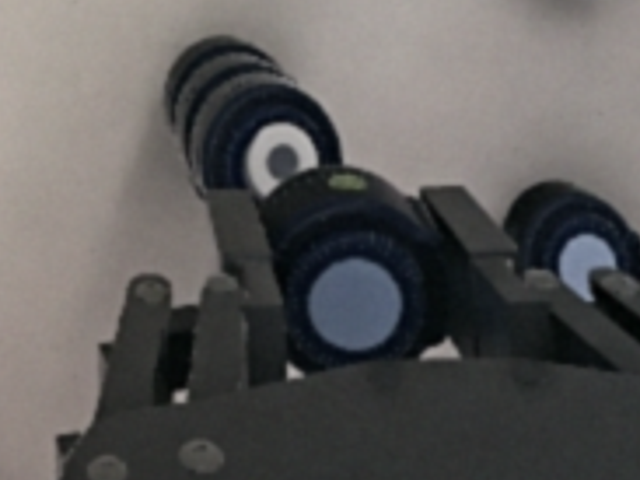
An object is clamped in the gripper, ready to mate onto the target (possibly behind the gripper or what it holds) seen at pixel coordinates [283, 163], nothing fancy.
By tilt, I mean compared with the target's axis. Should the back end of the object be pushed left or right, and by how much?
Right, 7.3°

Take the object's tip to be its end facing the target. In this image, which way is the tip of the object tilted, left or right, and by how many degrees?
Right, 7.3 degrees

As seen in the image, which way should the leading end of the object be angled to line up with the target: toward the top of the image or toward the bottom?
bottom

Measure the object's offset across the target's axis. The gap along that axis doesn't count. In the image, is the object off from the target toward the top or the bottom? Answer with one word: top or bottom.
bottom

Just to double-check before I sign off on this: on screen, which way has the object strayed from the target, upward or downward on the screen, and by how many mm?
Downward, 1.4 mm

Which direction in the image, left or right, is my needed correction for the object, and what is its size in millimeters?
Right, 3.2 mm

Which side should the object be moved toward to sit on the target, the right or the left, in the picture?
right
